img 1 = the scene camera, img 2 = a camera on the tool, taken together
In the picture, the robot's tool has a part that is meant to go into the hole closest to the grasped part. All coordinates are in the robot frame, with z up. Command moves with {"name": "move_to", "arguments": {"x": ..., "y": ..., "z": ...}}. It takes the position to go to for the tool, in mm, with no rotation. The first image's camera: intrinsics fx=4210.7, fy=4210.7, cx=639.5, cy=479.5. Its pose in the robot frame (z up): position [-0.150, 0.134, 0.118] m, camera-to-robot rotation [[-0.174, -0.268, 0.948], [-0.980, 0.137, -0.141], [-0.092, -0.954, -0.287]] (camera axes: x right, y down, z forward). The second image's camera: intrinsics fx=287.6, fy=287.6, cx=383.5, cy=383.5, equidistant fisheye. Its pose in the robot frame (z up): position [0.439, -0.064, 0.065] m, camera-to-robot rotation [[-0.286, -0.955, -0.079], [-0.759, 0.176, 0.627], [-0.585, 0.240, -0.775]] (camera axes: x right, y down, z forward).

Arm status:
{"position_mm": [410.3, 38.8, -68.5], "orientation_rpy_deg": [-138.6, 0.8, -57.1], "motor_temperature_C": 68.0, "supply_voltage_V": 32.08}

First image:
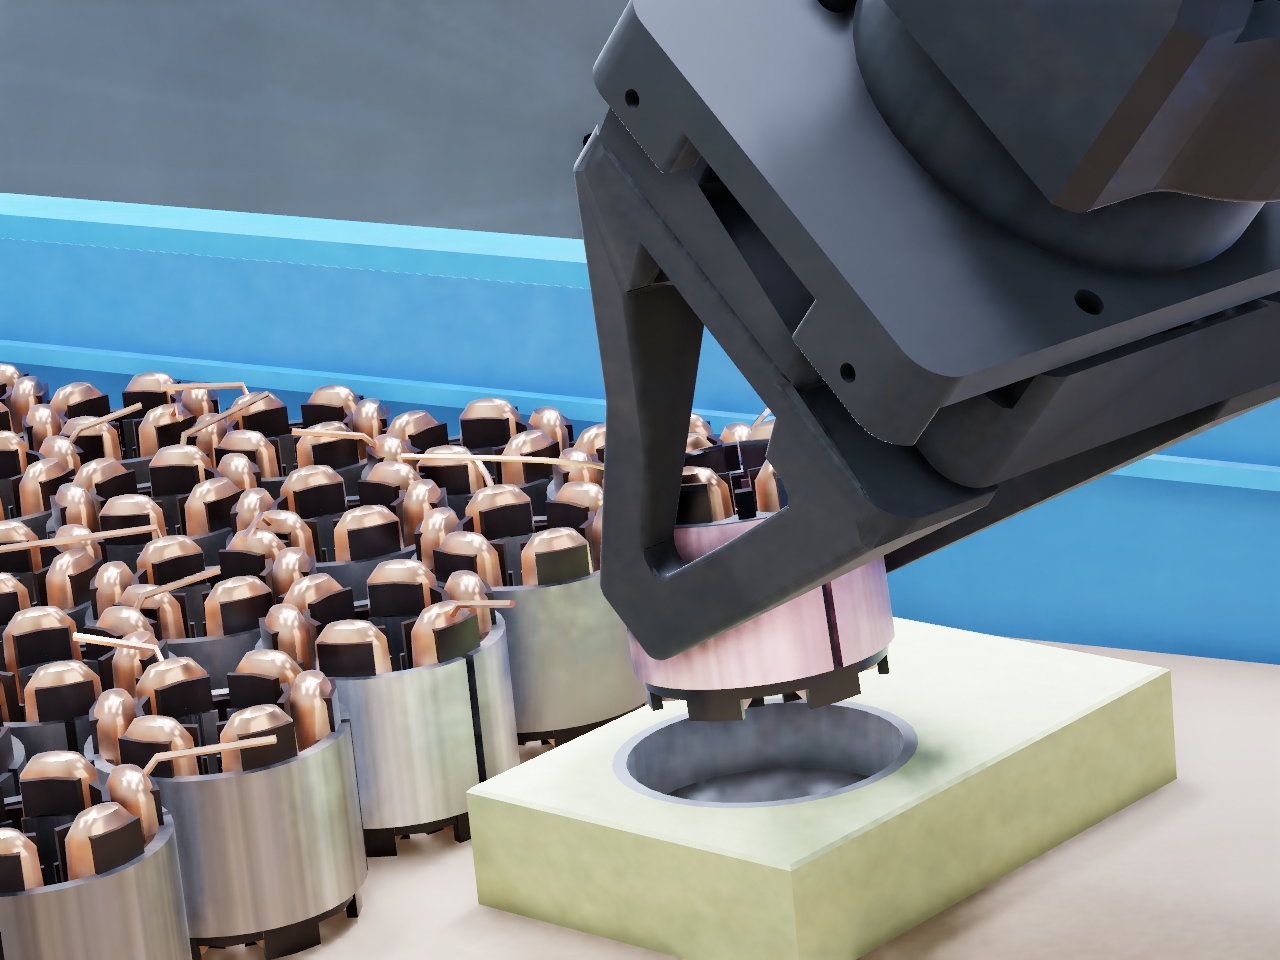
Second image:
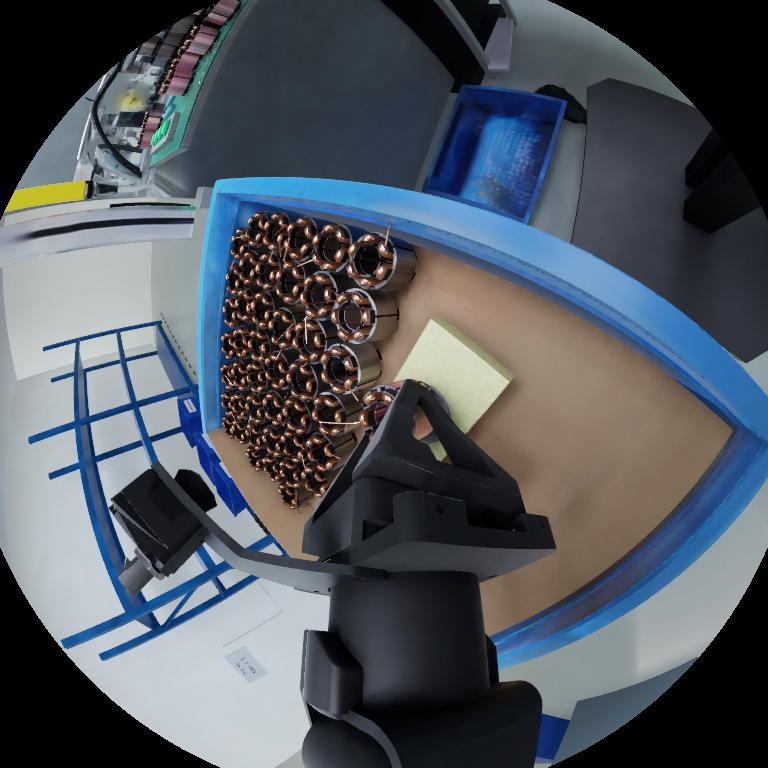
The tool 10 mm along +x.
{"name": "move_to", "arguments": {"x": 420.3, "y": 38.8, "z": -68.5}}
